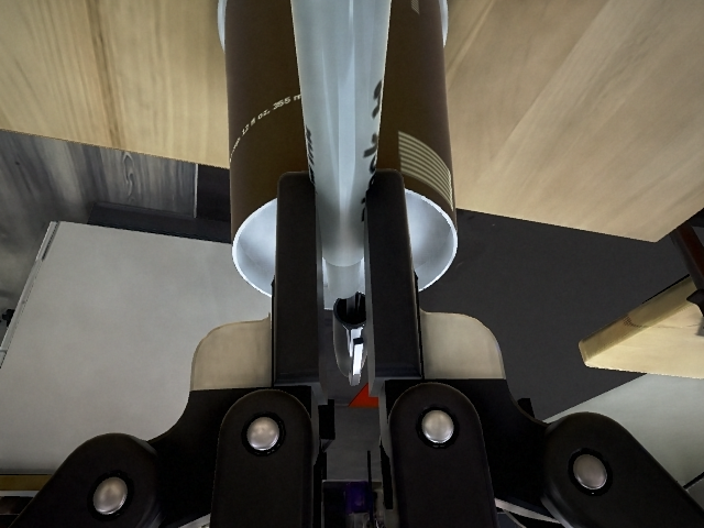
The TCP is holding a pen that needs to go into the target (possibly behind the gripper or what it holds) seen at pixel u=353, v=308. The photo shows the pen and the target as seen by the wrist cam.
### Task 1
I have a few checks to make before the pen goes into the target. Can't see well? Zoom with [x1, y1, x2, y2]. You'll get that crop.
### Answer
[240, 220, 410, 390]
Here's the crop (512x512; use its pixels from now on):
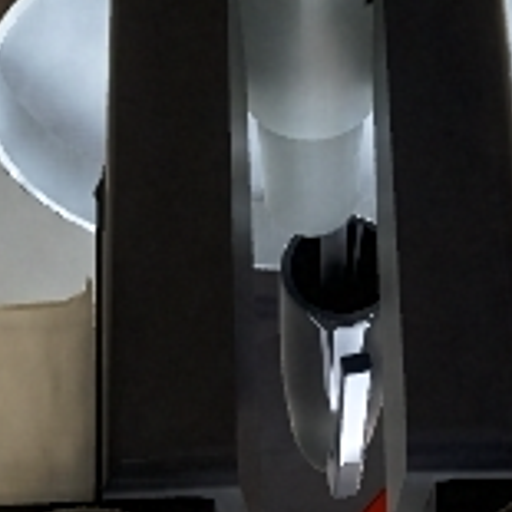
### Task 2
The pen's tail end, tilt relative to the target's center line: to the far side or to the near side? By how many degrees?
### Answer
near side, 10.5°
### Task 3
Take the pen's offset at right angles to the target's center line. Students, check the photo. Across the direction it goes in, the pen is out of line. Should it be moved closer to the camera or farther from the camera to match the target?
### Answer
Closer
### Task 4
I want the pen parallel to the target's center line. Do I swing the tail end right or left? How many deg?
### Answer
right, 0.3°
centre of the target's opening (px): (342, 266)
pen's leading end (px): (311, 191)
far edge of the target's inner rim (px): (344, 220)
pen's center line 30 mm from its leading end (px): (309, 49)
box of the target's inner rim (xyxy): [290, 221, 394, 313]
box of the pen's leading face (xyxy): [263, 147, 358, 237]
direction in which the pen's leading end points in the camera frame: [-0.01, 0.39, 0.92]
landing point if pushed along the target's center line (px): (309, 244)
